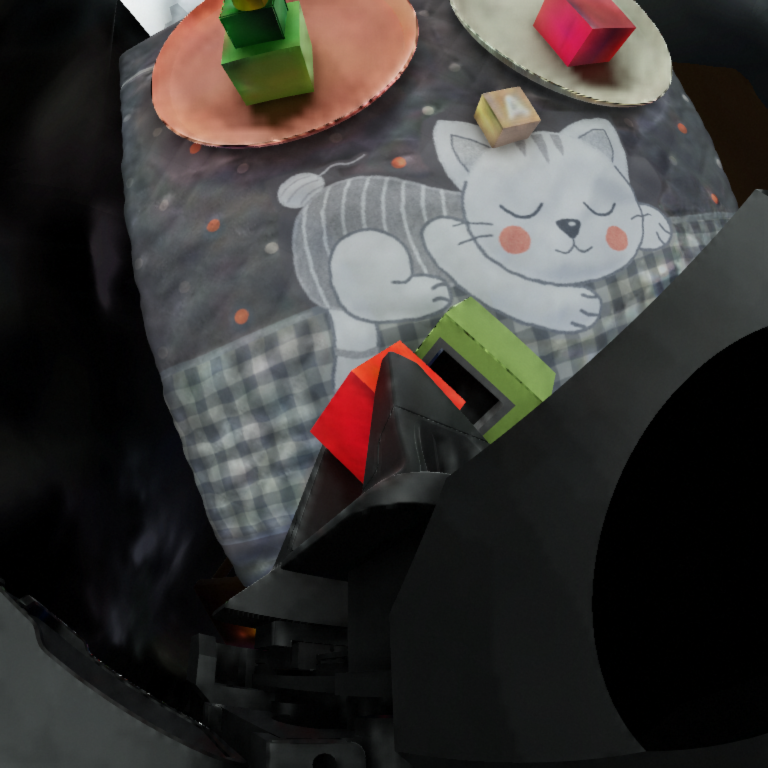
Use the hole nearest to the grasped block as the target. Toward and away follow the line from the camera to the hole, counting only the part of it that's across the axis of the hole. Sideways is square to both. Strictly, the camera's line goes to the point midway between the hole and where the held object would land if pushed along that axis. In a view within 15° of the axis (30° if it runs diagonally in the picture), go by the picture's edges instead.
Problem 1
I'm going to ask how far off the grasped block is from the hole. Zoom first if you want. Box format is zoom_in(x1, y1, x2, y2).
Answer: zoom_in(360, 200, 640, 480)
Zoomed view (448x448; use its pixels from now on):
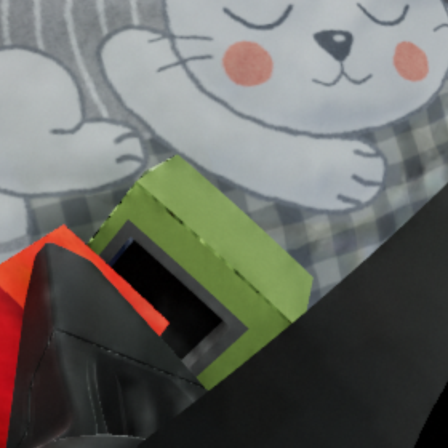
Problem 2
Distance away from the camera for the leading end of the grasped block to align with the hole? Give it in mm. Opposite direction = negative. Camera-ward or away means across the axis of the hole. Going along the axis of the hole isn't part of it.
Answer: 3.8
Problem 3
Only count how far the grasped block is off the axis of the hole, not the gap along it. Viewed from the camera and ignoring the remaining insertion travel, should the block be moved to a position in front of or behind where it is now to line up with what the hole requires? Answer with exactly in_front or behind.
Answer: behind
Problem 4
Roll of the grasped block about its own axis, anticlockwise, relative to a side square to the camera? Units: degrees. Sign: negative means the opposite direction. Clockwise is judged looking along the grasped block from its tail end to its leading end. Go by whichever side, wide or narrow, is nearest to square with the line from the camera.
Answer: 4.5
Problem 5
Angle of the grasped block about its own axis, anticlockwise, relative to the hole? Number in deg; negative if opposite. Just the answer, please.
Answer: -0.7
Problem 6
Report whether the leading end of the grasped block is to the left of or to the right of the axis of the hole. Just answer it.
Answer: Left
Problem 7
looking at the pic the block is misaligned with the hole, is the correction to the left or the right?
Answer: to the right
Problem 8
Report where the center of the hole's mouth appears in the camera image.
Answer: x=141, y=324
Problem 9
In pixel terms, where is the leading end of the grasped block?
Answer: x=77, y=317
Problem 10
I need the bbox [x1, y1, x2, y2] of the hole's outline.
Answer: [59, 236, 231, 403]
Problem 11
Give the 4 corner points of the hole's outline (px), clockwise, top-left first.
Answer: x=130, y=236, x=231, y=328, x=149, y=403, x=59, y=321
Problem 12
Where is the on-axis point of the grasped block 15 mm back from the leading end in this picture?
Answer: x=45, y=347
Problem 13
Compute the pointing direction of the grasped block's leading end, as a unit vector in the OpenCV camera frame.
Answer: [0.47, -0.37, 0.80]
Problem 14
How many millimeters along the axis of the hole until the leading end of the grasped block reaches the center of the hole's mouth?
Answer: 21.4 mm
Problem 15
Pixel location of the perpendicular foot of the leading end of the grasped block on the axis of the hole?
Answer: x=109, y=364
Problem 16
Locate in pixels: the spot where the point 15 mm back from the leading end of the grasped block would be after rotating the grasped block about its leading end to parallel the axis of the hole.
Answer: x=46, y=347
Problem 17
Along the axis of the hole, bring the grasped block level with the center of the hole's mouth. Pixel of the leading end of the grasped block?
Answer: x=113, y=282
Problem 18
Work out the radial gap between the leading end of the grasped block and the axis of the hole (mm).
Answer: 12.8 mm
